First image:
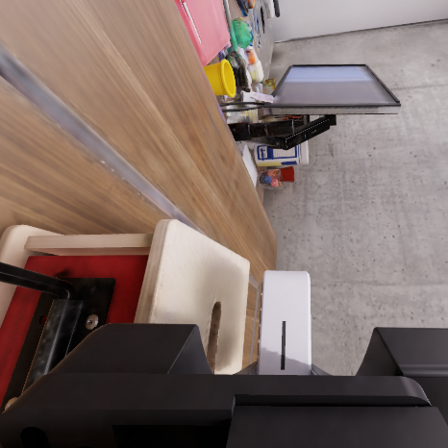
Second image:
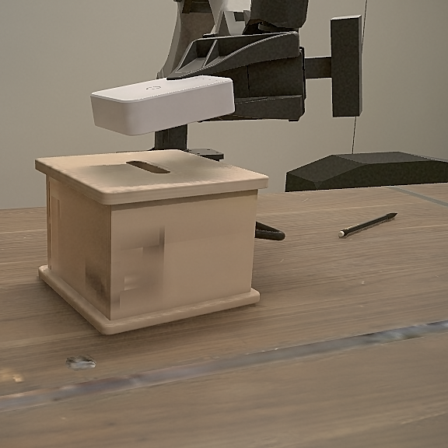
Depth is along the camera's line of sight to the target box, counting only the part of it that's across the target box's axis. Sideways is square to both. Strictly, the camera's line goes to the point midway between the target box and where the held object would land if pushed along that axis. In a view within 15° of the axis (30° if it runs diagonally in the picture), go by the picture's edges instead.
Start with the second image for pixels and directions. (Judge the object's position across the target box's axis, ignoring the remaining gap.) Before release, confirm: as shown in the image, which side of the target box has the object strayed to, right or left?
Right
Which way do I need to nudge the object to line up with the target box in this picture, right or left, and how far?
Left, 13.1 mm
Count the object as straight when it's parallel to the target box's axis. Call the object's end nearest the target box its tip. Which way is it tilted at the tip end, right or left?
right
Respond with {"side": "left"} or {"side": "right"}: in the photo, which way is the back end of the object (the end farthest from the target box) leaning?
{"side": "left"}
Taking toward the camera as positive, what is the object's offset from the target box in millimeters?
2.8 mm
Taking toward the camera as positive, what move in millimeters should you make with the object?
-2.8 mm
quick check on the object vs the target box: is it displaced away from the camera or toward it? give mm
toward the camera, 2.8 mm
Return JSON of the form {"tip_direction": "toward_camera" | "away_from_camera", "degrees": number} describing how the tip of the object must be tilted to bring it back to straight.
{"tip_direction": "toward_camera", "degrees": 4.9}
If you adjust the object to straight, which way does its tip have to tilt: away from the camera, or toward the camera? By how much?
Toward the camera, 4.9 degrees
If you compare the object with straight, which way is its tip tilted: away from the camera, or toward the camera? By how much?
Away from the camera, 4.9 degrees
